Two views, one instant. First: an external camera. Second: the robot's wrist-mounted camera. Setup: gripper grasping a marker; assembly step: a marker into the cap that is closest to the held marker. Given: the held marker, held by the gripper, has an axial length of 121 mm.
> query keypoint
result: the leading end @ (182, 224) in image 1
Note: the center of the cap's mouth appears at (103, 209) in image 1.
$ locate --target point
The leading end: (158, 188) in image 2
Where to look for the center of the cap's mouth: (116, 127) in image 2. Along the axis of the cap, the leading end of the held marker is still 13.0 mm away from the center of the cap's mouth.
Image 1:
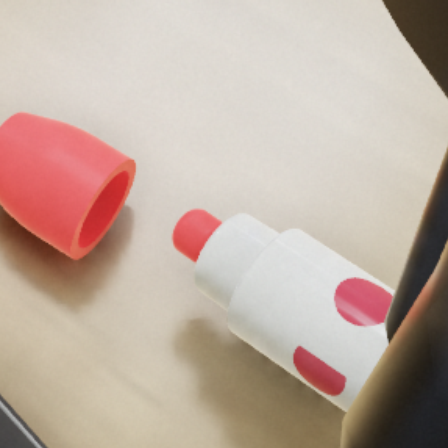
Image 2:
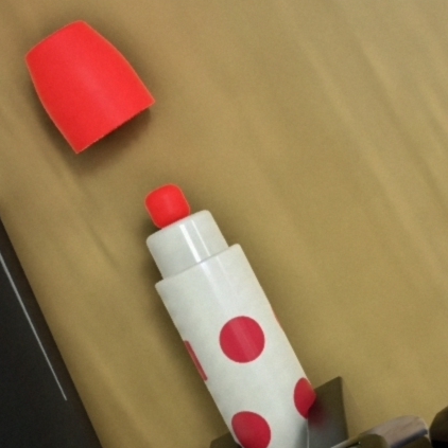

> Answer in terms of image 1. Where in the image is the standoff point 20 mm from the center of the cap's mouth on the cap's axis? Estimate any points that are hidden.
(215, 279)
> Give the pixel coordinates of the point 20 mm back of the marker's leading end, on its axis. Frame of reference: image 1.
(292, 299)
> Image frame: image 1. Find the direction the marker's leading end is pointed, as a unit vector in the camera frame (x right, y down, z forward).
[-0.75, -0.54, 0.37]
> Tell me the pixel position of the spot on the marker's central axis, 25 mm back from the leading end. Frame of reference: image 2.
(221, 312)
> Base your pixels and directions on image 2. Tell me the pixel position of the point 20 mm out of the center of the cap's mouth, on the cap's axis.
(179, 216)
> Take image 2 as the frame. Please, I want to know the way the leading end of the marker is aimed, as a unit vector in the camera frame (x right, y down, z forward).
[-0.44, -0.89, -0.08]
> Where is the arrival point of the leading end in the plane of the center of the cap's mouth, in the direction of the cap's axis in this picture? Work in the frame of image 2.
(115, 127)
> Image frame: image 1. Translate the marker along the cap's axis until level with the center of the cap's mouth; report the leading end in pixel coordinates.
(107, 178)
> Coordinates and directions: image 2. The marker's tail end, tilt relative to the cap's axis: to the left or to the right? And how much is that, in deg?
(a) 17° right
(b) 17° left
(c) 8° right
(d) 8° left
d
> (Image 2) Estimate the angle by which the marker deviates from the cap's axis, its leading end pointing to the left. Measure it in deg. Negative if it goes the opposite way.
-8
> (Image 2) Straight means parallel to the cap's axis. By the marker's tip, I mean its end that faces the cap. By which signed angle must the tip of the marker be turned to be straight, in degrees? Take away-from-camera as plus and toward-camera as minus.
-10°
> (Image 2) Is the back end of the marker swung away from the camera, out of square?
No
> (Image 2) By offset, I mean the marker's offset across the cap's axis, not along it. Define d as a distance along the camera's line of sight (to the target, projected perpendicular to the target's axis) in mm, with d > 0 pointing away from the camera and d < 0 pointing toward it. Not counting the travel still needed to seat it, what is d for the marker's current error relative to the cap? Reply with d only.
-8.5
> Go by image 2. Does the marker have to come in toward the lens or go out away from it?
out
